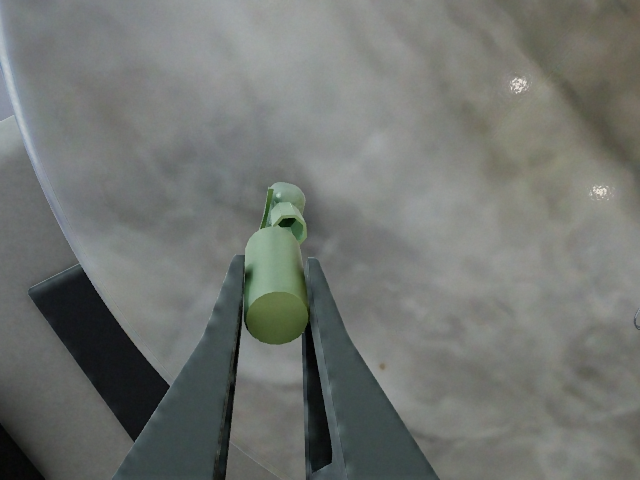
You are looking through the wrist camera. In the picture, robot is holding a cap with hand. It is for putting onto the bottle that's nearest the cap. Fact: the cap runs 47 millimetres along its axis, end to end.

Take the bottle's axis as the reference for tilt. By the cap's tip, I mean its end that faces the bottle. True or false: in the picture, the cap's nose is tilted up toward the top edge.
True

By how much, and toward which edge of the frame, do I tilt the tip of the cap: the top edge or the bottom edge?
9.3° toward the bottom edge
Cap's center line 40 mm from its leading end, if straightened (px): (276, 285)
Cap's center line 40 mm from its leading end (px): (276, 305)

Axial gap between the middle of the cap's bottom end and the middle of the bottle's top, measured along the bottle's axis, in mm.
Can't tell exactly when looking along the axis: roughly 14 to 34 mm. A side view would help.
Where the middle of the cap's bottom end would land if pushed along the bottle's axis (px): (271, 236)
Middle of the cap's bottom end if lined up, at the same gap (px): (294, 245)
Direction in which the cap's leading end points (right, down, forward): [-0.13, -0.37, 0.92]
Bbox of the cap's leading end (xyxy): [245, 226, 299, 276]

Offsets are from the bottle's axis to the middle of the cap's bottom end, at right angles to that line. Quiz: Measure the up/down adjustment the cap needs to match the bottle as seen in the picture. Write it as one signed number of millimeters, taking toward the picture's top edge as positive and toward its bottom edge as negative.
+2 mm
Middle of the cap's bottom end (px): (272, 251)
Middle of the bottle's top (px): (289, 231)
